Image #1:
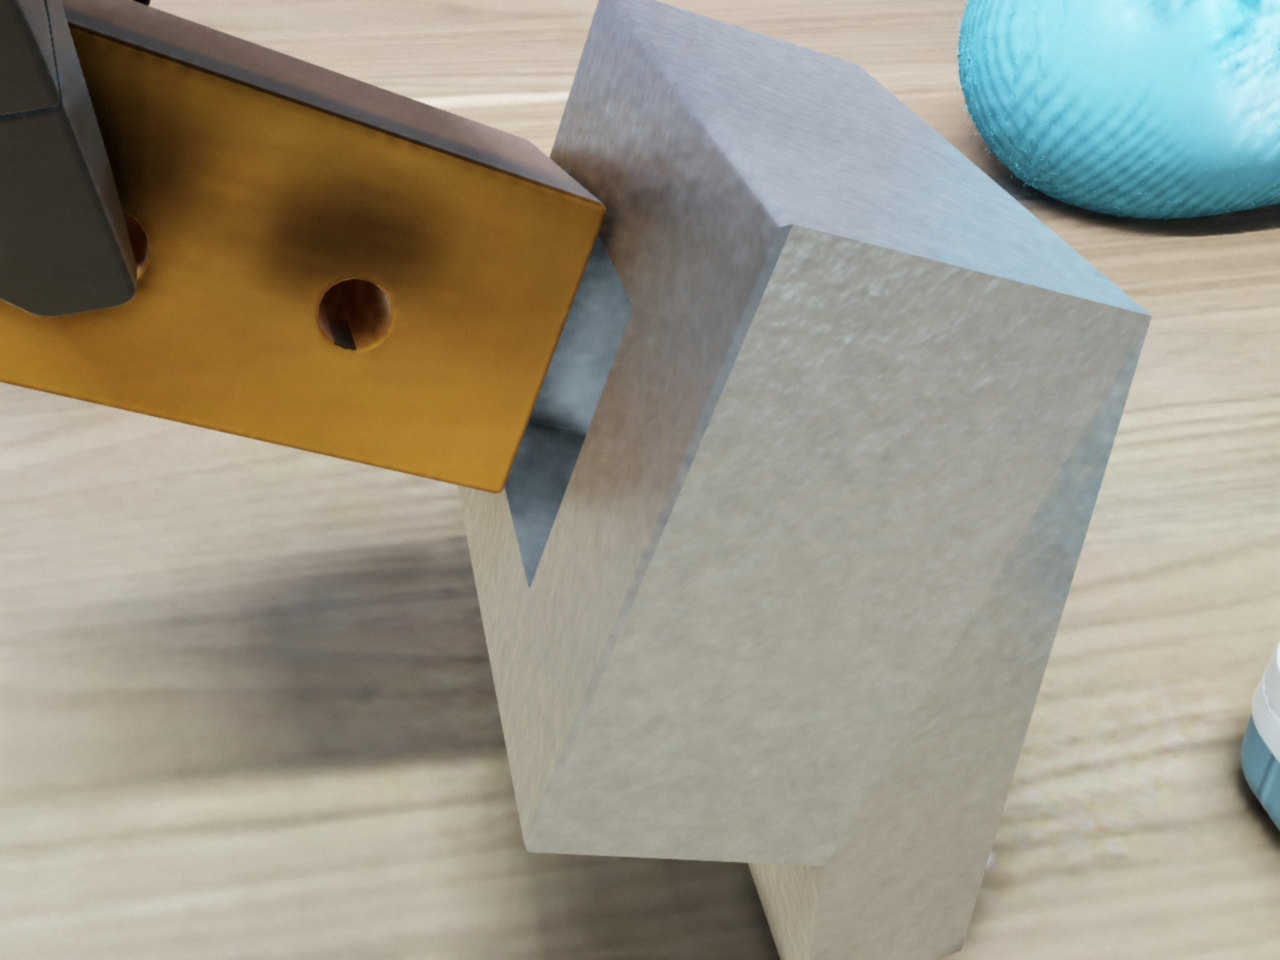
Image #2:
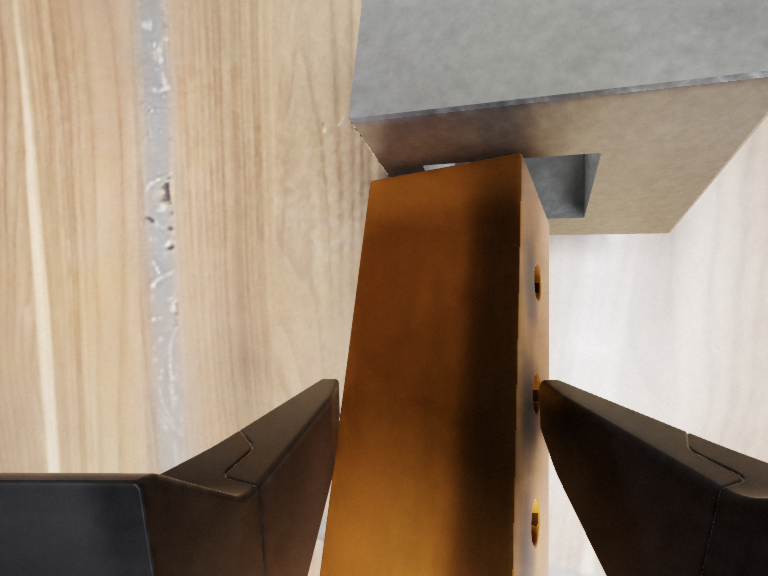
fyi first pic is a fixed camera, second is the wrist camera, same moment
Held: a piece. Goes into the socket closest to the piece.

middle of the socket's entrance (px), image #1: (549, 371)
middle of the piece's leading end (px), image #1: (518, 307)
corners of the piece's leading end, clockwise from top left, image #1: (532, 141), (610, 206), (502, 496), (448, 384)
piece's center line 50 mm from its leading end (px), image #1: (135, 195)
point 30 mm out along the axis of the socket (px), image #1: (316, 326)
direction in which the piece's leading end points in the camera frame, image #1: [0.88, 0.21, 0.42]
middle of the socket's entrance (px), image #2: (511, 194)
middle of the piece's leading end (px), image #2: (464, 202)
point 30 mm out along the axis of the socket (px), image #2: (506, 298)
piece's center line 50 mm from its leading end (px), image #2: (453, 380)
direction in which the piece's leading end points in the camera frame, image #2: [0.11, -0.95, 0.28]
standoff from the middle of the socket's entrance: 2.9 mm
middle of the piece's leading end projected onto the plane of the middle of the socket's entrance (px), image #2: (464, 193)
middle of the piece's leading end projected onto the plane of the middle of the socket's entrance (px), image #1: (538, 311)

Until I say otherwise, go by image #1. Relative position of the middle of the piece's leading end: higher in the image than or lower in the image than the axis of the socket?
higher

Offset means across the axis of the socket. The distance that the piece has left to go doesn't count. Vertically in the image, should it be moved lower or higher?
Lower

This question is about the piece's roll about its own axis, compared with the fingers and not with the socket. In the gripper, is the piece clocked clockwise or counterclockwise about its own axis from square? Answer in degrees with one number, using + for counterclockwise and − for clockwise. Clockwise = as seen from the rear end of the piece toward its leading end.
+28

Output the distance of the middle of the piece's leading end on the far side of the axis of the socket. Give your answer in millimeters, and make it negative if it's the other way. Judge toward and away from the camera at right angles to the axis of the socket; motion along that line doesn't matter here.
+10.4

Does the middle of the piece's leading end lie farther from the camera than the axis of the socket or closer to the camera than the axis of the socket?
farther

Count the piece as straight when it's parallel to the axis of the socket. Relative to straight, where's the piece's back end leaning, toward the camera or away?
It's leaning toward the camera.

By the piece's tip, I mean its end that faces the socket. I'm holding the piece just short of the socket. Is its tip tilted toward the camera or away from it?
Away from the camera.

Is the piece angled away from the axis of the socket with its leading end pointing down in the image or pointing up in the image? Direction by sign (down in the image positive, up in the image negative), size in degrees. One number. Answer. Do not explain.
+4

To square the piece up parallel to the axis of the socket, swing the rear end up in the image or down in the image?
down

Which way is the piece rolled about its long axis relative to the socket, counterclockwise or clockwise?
counterclockwise
